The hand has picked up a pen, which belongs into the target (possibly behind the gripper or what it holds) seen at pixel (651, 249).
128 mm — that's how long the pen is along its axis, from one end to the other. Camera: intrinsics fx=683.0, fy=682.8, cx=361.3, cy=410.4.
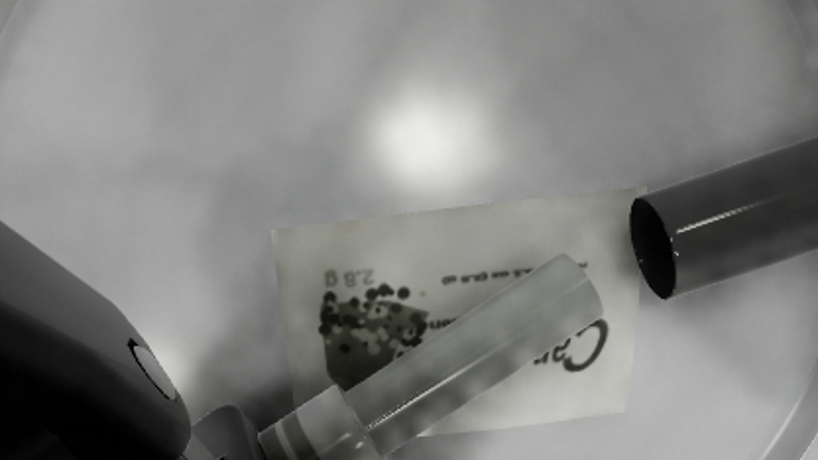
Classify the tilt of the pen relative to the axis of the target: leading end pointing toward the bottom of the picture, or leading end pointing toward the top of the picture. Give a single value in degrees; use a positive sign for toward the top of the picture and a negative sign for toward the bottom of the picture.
14
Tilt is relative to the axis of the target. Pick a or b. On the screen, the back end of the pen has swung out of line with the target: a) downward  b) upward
a
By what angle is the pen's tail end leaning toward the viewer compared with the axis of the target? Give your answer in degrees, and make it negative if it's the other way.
4
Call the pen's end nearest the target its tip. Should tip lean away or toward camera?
toward
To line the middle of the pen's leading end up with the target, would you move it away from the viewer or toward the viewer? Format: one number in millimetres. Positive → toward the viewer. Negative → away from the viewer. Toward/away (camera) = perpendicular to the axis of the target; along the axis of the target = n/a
2
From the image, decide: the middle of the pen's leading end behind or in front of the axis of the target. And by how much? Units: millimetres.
behind, 2 mm
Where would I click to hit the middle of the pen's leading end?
[579, 285]
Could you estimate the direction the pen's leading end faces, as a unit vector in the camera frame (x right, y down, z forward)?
[0.84, -0.54, -0.07]
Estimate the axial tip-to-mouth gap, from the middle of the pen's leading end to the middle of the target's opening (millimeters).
10 mm
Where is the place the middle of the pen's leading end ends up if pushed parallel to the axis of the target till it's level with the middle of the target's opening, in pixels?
[650, 261]
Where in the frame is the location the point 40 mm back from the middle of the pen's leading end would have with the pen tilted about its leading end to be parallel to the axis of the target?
[312, 375]
